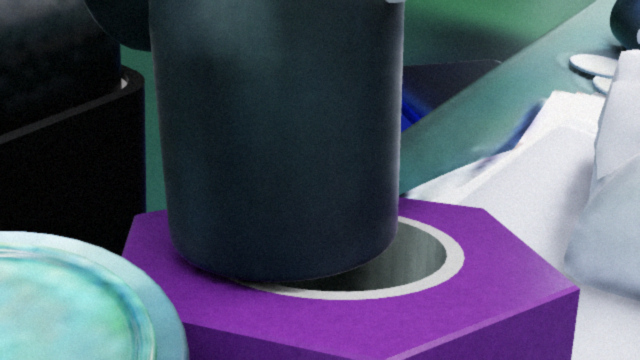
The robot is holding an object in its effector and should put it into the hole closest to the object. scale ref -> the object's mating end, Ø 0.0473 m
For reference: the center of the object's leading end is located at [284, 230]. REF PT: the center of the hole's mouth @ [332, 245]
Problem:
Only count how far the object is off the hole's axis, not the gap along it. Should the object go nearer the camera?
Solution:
No

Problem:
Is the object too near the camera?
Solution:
Yes

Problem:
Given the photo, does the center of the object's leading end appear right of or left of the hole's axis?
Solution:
left

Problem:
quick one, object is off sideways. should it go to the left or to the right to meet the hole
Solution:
to the right

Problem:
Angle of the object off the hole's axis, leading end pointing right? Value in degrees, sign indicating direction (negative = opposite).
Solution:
2

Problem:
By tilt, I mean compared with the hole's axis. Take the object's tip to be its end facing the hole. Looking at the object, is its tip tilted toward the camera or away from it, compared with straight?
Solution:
away

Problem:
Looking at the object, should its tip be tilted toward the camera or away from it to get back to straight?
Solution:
toward

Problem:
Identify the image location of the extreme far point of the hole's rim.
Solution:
[329, 211]

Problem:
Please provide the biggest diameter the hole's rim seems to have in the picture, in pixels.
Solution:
229 px

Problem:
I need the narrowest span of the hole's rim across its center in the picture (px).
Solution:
79 px

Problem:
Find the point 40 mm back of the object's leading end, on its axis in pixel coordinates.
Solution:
[278, 40]

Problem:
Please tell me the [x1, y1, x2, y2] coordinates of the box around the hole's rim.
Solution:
[218, 211, 446, 291]

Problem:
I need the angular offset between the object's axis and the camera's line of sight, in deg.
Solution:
64°

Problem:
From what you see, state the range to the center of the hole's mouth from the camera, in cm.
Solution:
15.9 cm

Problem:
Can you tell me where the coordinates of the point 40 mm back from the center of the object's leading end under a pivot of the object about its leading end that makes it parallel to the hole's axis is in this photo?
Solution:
[287, 37]

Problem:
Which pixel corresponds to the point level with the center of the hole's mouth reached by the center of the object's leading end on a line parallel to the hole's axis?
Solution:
[284, 248]
